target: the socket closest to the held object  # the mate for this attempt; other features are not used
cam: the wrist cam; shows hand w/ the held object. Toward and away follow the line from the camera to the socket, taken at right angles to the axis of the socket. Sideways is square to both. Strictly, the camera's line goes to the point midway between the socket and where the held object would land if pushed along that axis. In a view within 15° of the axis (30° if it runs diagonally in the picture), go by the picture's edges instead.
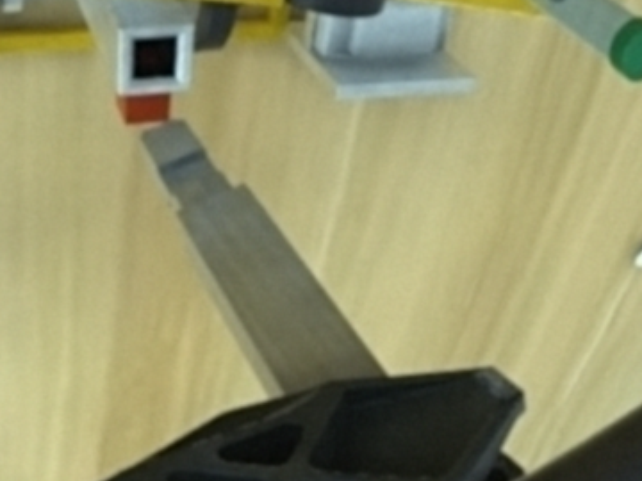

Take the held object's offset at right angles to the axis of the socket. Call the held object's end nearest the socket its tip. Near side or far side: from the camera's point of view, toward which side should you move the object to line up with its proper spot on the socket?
Near side
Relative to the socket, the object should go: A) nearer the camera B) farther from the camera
A
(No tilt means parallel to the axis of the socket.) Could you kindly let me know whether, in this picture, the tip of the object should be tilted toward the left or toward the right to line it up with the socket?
The tip should be tilted toward the right.
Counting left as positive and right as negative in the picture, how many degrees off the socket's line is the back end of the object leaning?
-3.8°
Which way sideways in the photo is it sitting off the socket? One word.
left
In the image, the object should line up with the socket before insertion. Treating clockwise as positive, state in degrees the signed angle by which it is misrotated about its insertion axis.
-17.3°
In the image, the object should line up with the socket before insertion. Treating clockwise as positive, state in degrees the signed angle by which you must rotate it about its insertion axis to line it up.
+17.3°
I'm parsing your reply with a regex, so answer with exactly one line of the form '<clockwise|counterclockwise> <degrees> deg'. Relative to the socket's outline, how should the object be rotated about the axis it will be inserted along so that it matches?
clockwise 17.3 deg
